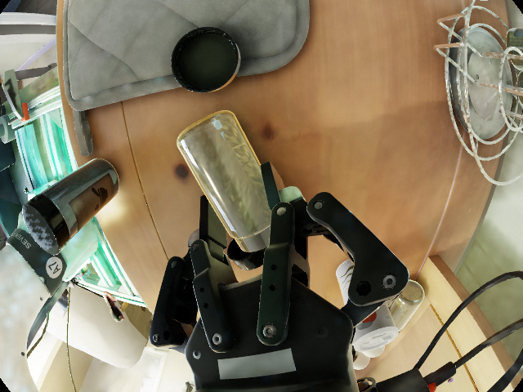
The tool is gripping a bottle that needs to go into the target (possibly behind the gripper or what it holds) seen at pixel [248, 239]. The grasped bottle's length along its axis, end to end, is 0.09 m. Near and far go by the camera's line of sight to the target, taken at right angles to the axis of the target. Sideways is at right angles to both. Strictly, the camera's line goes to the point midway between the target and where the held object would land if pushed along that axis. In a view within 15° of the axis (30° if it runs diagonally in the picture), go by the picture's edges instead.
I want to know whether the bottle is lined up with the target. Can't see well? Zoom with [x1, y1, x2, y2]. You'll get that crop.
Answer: [120, 90, 330, 300]
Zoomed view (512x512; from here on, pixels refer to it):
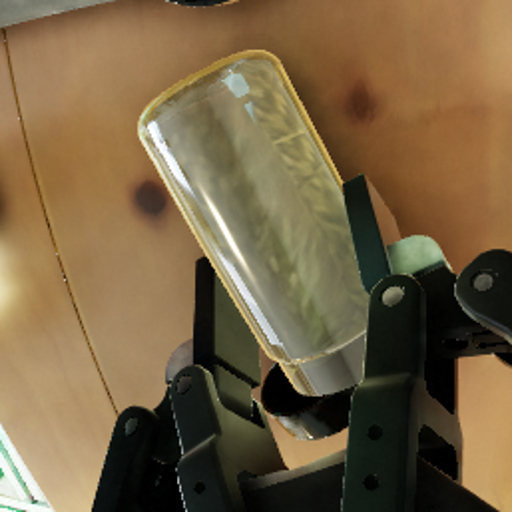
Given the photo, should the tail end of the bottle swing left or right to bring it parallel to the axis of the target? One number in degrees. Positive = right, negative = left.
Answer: -7
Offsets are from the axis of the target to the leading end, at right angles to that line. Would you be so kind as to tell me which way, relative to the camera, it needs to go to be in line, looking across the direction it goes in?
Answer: Away from the camera
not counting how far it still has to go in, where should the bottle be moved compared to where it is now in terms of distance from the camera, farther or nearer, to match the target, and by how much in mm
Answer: farther, 17 mm
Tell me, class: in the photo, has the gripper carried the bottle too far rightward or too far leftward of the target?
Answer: It has carried it too far rightward.
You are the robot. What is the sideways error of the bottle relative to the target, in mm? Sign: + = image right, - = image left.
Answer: +12 mm
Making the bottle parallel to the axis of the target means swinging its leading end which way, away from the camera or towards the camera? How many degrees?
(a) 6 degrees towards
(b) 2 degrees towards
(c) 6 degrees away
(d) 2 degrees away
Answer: c
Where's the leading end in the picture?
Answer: x=350, y=352
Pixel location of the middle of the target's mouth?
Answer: x=312, y=364
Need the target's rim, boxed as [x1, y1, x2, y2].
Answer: [262, 321, 366, 413]
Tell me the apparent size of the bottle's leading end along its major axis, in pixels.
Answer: 132
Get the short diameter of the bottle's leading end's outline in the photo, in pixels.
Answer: 55
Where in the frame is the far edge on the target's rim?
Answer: x=296, y=342
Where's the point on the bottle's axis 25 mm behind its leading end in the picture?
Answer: x=310, y=283
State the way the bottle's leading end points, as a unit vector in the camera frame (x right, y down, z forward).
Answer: [0.45, 0.85, 0.27]
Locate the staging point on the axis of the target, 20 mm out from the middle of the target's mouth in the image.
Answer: x=277, y=322
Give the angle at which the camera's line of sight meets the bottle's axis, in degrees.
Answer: 65
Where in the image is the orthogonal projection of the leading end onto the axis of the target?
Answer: x=304, y=355
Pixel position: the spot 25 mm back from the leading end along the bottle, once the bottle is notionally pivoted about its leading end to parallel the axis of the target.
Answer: x=303, y=292
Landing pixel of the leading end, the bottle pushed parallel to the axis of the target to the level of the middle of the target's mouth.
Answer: x=358, y=363
